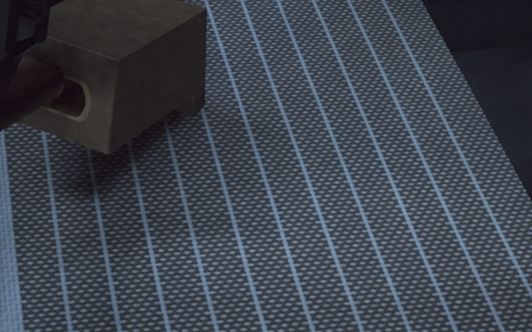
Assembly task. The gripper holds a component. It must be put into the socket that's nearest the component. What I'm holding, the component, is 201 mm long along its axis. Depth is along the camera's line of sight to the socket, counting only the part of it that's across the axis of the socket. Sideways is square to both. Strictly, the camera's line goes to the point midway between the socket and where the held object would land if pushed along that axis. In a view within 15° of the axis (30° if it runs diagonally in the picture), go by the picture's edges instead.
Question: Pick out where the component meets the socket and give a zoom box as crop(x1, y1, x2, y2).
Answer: crop(0, 20, 140, 160)
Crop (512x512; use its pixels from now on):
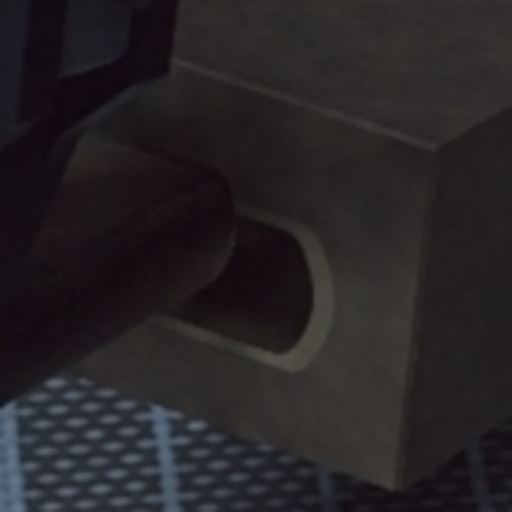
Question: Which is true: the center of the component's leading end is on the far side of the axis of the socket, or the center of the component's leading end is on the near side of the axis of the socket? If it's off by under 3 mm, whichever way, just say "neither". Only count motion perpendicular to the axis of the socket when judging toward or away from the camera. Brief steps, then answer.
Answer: Leading end at [144, 195], socket at [207, 267]
Gap along the axis ≈ 0.8 mm
Pushed straight in, it lands at [150, 192]
Its miss has a component of 11.8 px to the far side
Scale that way ≈ 10.26 px/mm
Offset = 11.8 / 10.26 = 1.2 mm
Answer: neither
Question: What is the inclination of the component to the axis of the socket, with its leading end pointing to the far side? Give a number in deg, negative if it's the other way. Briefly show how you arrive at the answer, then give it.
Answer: Leading end at [144, 195]
10 mm back along its center line: [81, 232]
If it were straight, that would be at [71, 235]
The difference has a component of 10.1 px to the near side
At about 10.39 px/mm, that's 10.1 / 10.39 = 1.0 mm
Its tail end leans asin(1.0 / 10) = 6° that way, so its leading end points to the far side
Answer: 6
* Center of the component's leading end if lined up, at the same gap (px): [202, 270]
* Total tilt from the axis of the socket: 6°
